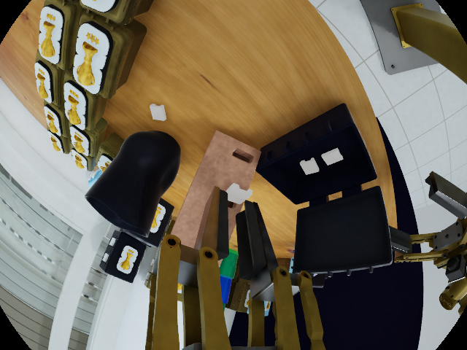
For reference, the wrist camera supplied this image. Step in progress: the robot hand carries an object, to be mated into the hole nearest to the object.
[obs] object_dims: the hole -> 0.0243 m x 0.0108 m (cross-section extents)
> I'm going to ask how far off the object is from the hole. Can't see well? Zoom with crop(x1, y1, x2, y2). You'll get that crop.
crop(180, 170, 280, 270)
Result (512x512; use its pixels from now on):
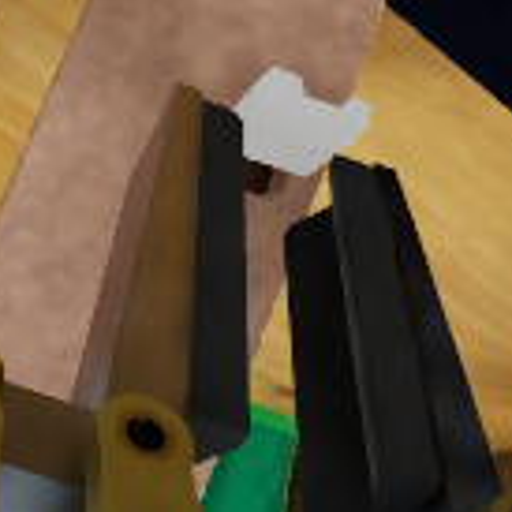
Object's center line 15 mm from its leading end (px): (298, 116)
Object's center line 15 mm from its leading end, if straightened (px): (289, 140)
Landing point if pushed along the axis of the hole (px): (235, 156)

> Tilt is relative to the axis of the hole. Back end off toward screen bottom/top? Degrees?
Toward screen top, 16°

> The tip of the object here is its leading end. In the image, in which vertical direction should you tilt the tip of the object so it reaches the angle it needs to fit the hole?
Up
